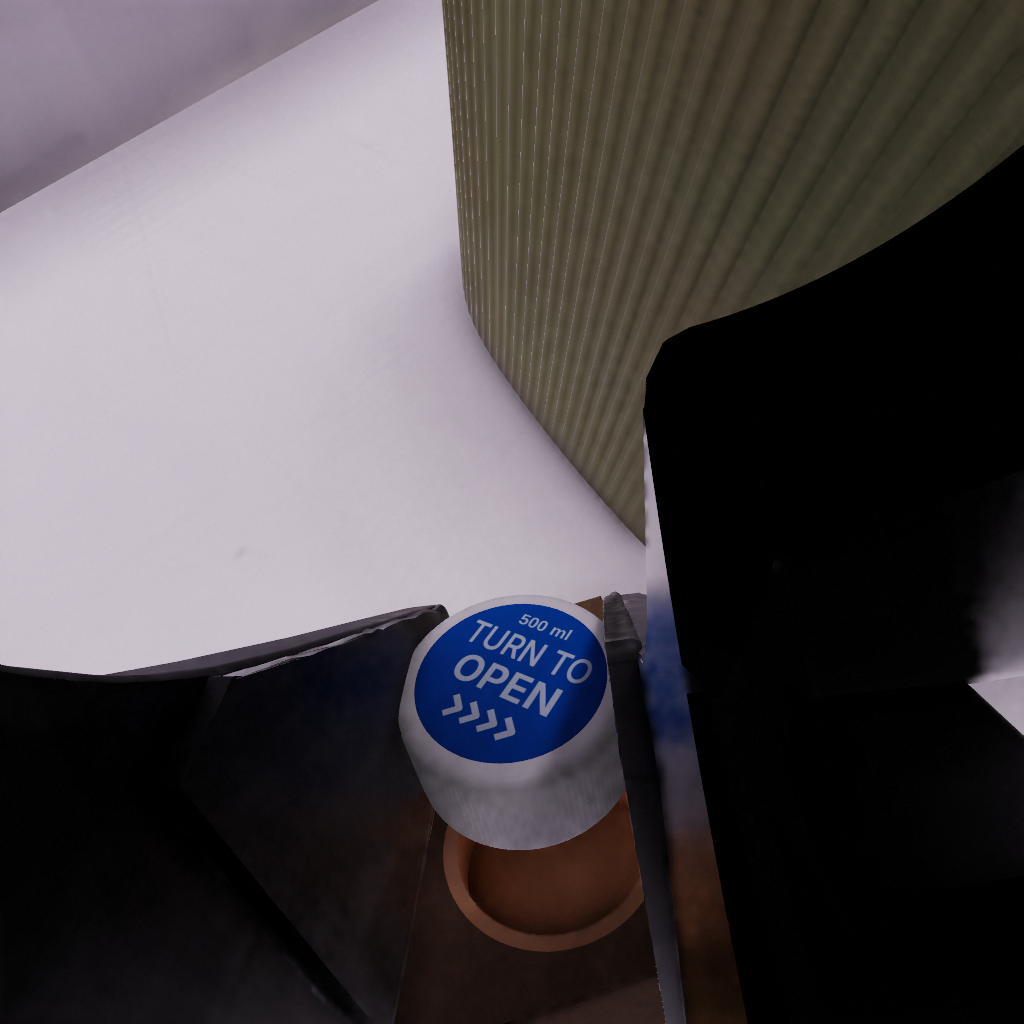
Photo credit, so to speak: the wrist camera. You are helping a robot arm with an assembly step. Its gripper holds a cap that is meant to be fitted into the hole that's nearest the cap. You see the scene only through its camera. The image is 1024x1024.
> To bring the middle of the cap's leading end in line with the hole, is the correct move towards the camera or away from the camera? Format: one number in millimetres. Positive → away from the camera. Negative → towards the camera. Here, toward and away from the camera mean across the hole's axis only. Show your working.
Leading end at [526, 741], hole at [550, 835]
Gap along the axis ≈ 30.0 mm
Pushed straight in, it lands at [557, 862]
Its miss has a component of 28.1 px towards the camera
Scale that way ≈ 5.63 px/mm
Offset = 28.1 / 5.63 = 5.0 mm
Final answer: 5.0

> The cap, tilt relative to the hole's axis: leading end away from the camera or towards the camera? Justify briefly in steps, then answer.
Leading end at [526, 741]
10 mm back along its center line: [515, 698]
If it were straight, that would be at [514, 692]
The difference has a component of 5.9 px towards the camera
At about 5.65 px/mm, that's 5.9 / 5.65 = 1.0 mm
Its rear end leans asin(1.0 / 10) = 6° that way, so its leading end points away from the camera
Final answer: away

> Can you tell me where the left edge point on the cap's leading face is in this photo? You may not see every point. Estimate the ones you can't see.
[419, 771]

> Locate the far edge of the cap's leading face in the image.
[505, 659]

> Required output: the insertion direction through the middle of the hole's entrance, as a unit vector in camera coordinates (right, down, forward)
[0.18, 0.82, 0.54]

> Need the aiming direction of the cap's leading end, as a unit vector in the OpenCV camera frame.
[0.16, 0.77, 0.62]
